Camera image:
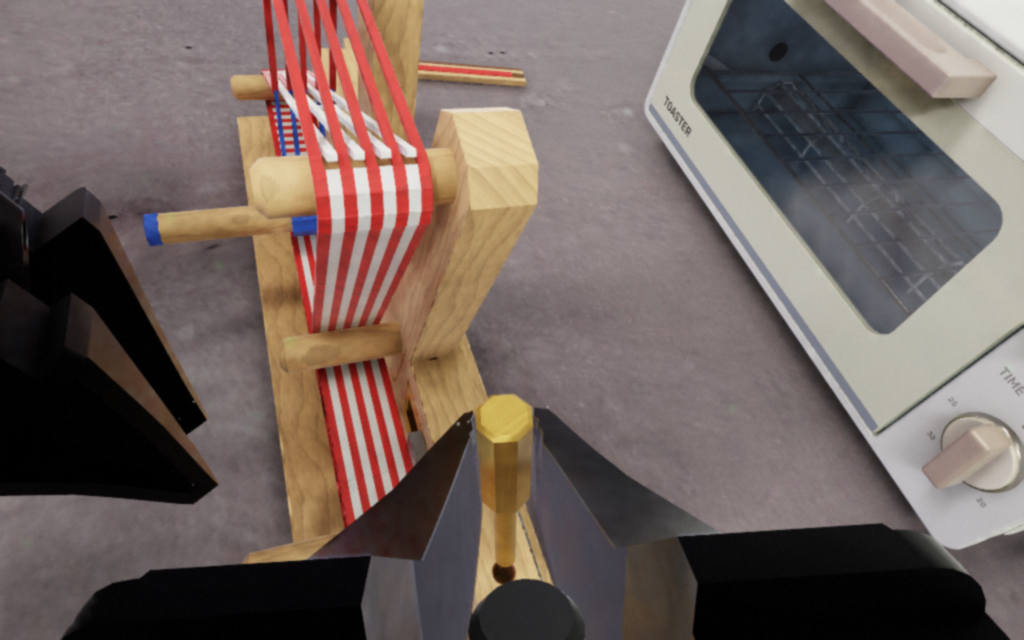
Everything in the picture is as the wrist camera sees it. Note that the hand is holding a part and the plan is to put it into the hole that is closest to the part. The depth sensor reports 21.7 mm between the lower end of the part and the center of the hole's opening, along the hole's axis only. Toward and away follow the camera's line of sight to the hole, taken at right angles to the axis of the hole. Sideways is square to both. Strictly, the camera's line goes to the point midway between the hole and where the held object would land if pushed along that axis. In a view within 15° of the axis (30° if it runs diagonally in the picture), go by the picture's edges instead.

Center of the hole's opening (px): [504, 571]
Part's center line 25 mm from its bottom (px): [505, 522]
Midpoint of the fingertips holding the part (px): [504, 433]
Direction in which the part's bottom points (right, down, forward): [0.00, 0.67, 0.75]
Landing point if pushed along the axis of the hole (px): [492, 580]
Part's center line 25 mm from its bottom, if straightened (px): [523, 528]
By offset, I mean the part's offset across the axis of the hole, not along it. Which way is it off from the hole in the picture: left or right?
Left
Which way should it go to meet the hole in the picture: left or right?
Right
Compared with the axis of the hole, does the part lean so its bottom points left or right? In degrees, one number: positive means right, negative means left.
11
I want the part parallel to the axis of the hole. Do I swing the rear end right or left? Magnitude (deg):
Right, 11°
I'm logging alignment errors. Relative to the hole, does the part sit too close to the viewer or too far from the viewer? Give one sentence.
It sits too close to the viewer.
